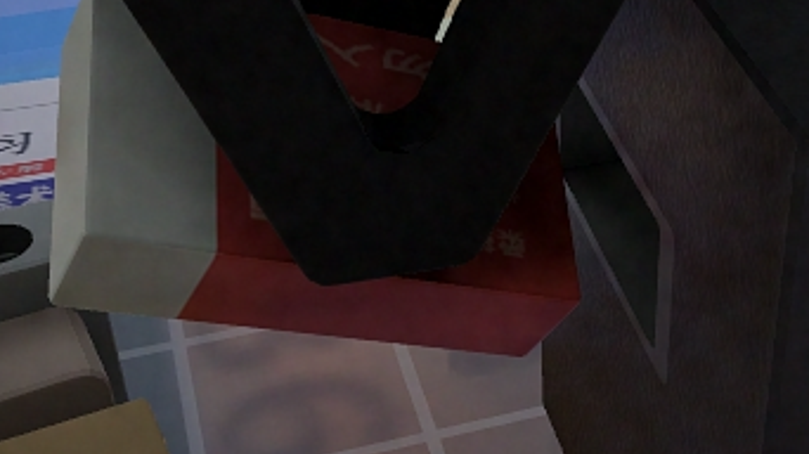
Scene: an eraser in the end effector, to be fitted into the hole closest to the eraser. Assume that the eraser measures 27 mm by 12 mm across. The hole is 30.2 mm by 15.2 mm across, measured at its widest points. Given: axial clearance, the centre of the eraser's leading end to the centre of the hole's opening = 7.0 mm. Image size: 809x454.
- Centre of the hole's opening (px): (605, 195)
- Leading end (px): (537, 208)
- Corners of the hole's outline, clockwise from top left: (559, 51), (660, 226), (654, 352), (560, 170)
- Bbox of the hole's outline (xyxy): [559, 51, 660, 352]
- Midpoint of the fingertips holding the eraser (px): (361, 186)
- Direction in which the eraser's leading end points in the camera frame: [0.86, 0.15, 0.48]
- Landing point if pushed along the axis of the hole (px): (605, 195)
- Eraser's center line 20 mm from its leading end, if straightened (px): (332, 247)
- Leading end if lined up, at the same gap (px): (536, 208)
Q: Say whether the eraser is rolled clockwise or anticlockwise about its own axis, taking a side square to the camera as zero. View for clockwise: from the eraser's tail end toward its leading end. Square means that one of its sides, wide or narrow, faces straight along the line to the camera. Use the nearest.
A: Anticlockwise
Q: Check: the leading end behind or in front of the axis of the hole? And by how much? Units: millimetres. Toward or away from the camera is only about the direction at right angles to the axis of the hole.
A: In front, 0.3 mm
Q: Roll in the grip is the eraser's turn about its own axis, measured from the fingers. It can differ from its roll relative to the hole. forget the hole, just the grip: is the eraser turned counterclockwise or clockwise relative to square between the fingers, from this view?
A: clockwise
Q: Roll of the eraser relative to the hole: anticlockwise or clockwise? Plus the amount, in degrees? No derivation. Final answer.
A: Clockwise, 23°
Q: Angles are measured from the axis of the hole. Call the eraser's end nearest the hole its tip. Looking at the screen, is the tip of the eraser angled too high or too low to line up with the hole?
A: Too low
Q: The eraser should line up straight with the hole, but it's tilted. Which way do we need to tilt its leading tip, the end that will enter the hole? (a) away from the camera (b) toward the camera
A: b
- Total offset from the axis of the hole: 0.3 mm
